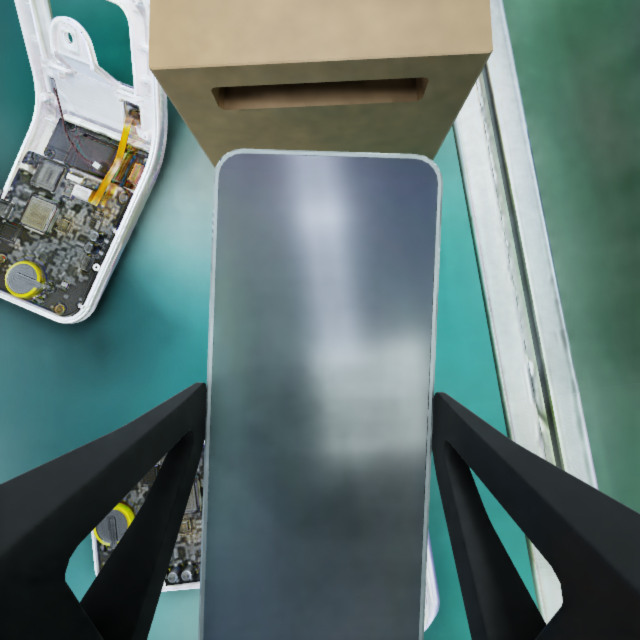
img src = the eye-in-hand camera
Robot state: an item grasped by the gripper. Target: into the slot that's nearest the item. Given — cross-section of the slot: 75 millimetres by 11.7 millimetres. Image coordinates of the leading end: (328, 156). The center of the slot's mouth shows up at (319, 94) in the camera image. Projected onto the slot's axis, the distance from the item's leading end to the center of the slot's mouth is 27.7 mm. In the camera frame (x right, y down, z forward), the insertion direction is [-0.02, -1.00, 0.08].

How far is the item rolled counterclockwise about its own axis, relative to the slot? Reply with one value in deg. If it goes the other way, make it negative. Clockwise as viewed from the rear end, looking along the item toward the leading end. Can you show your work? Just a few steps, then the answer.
Across its leading end, its midline runs from (230, 153) to (427, 159)
Matched to the slot, that would run from (231, 154) to (428, 158)
So it's rolled about 1° clockwise
Answer: -1

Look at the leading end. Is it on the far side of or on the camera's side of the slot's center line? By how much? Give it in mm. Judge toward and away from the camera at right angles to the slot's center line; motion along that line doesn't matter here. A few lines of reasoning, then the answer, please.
Leading end at (328, 156), slot at (319, 94)
Gap along the axis ≈ 27.7 mm
Pushed straight in, it lands at (326, 76)
Its miss has a component of 17.7 px towards the camera
Scale that way ≈ 2.14 px/mm
Offset = 17.7 / 2.14 = 8.3 mm
Answer: camera's side, 8.3 mm

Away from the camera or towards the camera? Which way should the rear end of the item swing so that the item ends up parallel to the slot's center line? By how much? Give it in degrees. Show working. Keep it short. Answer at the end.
If it were straight, the item would be seen about 61° from end-on
It's seen about 66° from end-on
Its rear end leans 66 - 61 = 5° away from the camera, so its leading end points towards the camera
Answer: towards, 5°

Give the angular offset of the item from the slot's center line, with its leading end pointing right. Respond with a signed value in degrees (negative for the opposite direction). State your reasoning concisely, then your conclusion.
Leading end at (328, 156)
50 mm back along its center line: (322, 309)
If it were straight, that would be at (332, 308)
The difference has a component of 10.0 px left
At about 3.1 px/mm, that's 10.0 / 3.1 = 3.2 mm
Its rear end leans asin(3.2 / 50) = 4° that way, so its leading end points right
Answer: 4

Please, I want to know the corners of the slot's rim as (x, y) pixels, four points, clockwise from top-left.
(209, 87), (430, 77), (421, 101), (220, 110)

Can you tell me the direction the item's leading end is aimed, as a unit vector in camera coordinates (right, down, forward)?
[0.04, -1.00, -0.01]

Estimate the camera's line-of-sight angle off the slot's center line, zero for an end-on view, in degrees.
53°
